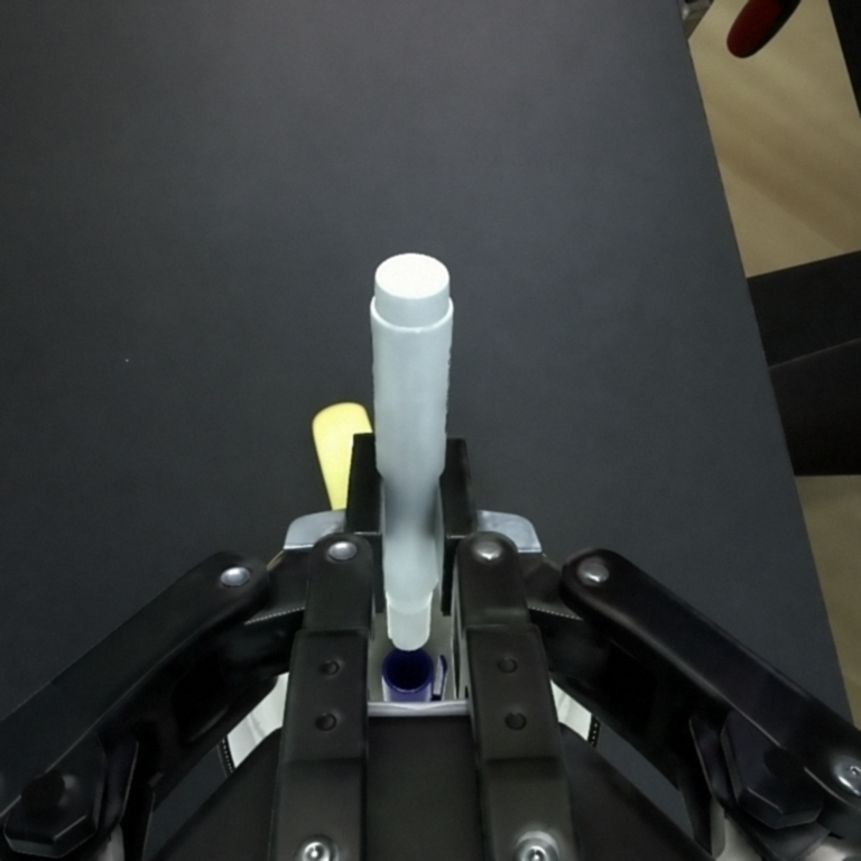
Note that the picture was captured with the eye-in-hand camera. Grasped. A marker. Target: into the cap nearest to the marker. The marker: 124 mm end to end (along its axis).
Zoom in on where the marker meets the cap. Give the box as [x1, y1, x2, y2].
[260, 540, 470, 750]
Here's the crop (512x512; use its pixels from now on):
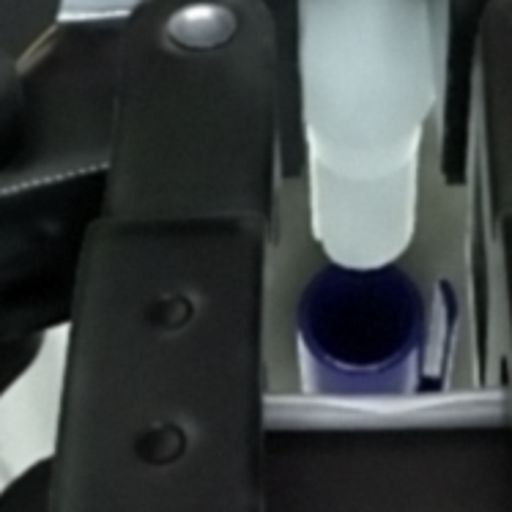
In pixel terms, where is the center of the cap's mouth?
[361, 313]
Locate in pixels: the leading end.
[362, 222]
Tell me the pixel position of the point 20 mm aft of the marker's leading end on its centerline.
[363, 132]
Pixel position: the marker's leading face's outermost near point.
[363, 269]
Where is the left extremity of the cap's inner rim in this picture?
[307, 314]
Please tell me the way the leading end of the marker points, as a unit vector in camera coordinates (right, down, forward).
[-0.03, 0.68, 0.73]
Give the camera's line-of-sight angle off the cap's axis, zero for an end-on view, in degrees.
27
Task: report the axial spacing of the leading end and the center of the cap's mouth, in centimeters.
1.90
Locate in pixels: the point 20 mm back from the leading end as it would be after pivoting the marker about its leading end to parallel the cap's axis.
[362, 130]
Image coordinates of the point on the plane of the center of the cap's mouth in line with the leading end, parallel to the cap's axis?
[363, 299]
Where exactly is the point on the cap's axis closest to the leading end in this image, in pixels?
[360, 237]
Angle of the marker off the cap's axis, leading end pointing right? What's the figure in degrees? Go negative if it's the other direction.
0
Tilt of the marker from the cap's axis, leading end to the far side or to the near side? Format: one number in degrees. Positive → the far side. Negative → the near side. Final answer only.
1
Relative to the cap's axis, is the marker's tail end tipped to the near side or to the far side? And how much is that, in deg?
1 degree to the near side
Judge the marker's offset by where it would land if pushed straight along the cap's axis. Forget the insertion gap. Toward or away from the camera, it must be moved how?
Toward the camera
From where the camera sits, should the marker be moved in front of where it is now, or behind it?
in front
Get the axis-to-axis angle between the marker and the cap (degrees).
1
